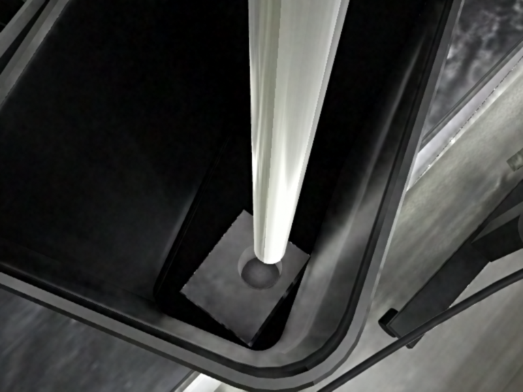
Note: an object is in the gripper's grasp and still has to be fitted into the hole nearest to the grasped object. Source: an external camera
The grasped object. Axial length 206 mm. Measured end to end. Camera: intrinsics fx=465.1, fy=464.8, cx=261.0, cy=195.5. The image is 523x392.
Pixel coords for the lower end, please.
(269, 248)
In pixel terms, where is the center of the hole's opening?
(259, 266)
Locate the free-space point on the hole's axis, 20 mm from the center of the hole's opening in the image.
(259, 252)
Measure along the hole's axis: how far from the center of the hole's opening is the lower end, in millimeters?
Can't tell exactly when looking along the axis: roughly 0 to 8 mm. A look from the side would help.
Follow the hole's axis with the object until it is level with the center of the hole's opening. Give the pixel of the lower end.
(269, 248)
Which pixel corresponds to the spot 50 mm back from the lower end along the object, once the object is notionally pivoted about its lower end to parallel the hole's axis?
(272, 197)
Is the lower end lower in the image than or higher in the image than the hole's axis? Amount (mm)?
Higher, 5.7 mm
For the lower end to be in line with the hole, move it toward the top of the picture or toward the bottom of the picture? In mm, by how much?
Down, 5.7 mm
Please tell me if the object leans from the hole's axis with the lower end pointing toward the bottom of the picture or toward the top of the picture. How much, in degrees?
0°
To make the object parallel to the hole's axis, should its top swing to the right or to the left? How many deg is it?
Left, 1°
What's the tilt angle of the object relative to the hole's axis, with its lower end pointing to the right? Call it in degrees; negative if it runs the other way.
-1
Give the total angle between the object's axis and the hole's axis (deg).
1°
